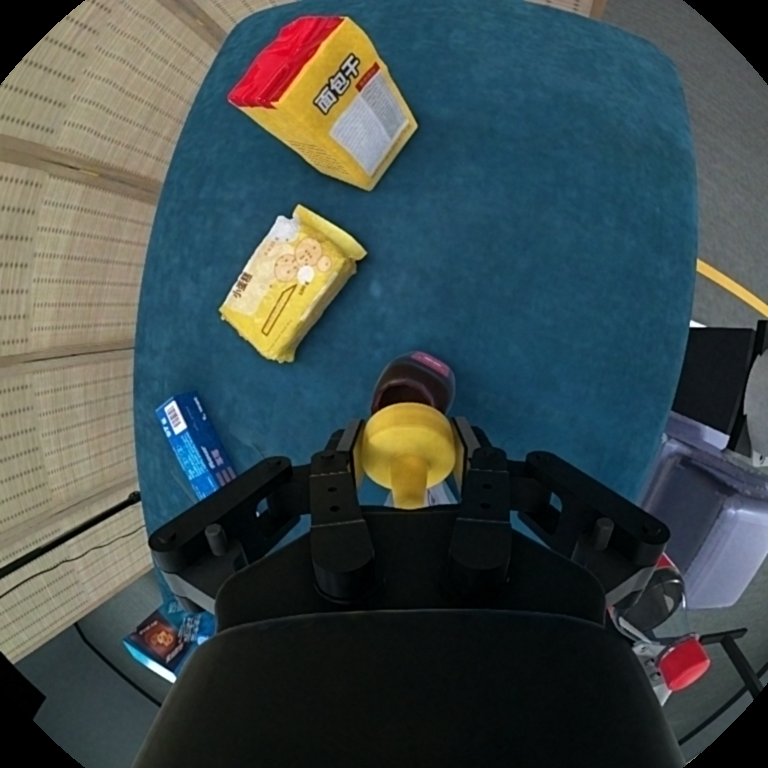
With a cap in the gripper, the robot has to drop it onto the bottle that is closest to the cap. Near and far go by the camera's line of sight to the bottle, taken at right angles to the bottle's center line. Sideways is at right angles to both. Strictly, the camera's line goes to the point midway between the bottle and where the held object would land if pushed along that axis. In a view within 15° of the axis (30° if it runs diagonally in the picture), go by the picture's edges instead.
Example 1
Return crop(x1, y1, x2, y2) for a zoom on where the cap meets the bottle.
crop(320, 340, 540, 560)
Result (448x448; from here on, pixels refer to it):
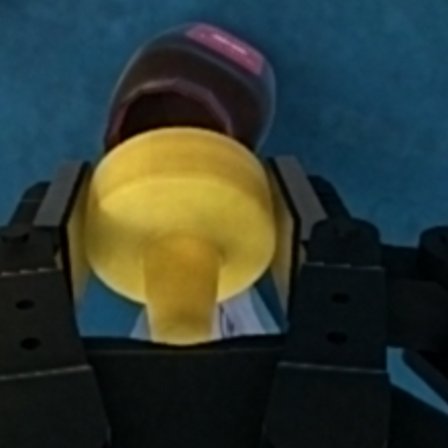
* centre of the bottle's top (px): (165, 149)
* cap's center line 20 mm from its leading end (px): (180, 264)
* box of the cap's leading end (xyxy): [89, 126, 268, 259]
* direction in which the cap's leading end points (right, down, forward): [0.04, -0.55, 0.84]
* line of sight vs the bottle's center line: 16°
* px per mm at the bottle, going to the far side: 3.5
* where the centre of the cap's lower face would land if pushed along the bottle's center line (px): (195, 164)

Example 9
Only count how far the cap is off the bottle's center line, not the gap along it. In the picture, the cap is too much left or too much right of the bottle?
Too much right

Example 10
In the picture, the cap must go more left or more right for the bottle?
More left

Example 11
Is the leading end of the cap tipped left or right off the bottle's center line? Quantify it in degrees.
19° left

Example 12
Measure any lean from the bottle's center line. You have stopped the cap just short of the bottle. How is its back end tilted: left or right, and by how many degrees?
Right, 19°

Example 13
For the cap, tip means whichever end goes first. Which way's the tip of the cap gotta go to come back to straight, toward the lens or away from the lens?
Away

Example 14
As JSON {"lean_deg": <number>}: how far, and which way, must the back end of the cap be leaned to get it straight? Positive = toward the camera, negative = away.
{"lean_deg": 18}
